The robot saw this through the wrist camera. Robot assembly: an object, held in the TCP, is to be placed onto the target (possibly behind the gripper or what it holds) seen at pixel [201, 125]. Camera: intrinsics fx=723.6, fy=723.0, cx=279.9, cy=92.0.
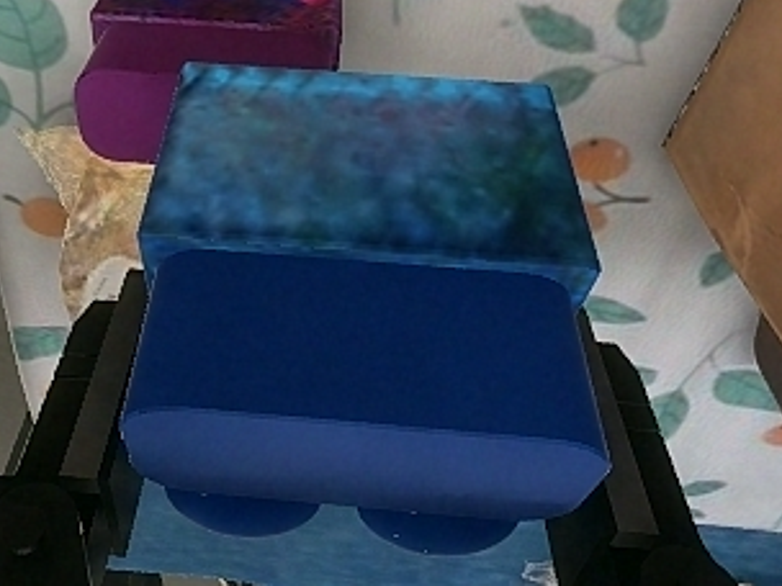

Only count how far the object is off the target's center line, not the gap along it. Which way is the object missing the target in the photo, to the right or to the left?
It's missing it to the right.
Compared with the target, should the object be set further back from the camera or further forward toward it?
Further back
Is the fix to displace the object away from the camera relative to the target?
Yes
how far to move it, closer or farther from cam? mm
farther, 8.1 mm
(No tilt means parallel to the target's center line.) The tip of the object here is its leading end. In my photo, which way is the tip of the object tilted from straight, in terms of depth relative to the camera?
Toward the camera
